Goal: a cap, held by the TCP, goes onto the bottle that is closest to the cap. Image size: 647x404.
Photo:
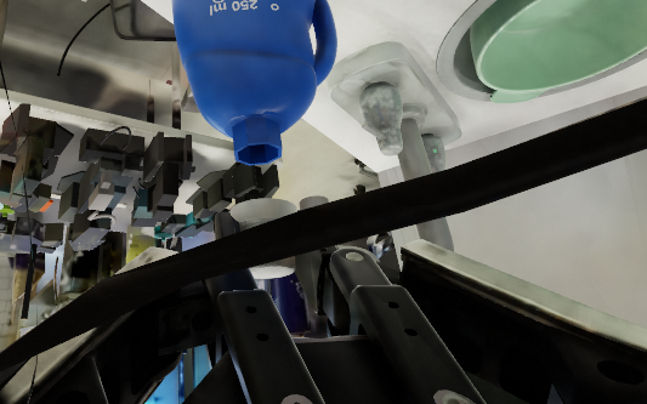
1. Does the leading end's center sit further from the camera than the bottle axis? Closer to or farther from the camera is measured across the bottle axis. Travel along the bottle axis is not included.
yes
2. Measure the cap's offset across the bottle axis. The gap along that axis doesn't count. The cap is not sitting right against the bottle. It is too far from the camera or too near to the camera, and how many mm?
Too far from the camera, by 2 mm.
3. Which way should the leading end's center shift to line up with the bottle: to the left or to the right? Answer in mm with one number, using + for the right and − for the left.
0
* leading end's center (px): [263, 209]
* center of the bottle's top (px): [258, 154]
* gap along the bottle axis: 22 mm
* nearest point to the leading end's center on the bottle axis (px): [263, 207]
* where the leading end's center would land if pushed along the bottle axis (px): [257, 157]
